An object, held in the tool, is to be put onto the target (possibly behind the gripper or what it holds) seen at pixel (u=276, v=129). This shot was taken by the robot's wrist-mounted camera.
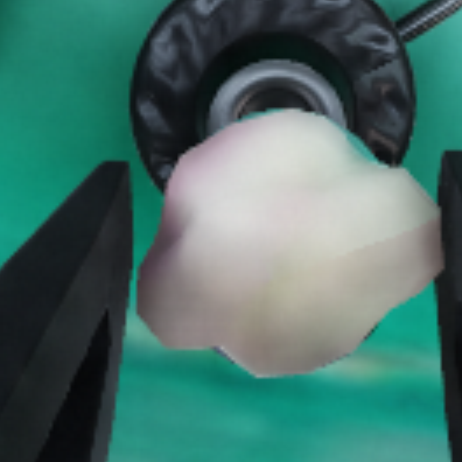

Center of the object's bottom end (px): (283, 223)
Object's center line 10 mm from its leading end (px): (282, 258)
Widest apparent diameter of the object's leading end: 230 px
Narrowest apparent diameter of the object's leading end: 224 px
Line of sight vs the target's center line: 17.9°
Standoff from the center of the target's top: 19.8 mm
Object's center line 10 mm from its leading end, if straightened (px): (288, 263)
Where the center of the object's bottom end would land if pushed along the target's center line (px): (276, 160)
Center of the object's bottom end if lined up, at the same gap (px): (283, 186)
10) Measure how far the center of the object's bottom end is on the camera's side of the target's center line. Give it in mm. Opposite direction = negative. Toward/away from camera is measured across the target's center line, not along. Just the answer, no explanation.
-4.0
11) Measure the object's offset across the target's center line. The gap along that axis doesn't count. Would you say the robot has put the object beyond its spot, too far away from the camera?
Yes
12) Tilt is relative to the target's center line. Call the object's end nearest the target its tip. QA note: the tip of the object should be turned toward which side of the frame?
Left
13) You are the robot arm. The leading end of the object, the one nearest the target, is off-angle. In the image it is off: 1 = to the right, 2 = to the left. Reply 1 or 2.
1
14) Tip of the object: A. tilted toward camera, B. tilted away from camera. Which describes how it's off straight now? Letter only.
B
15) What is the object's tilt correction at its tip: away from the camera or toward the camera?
The tip needs 3.5° toward the camera.
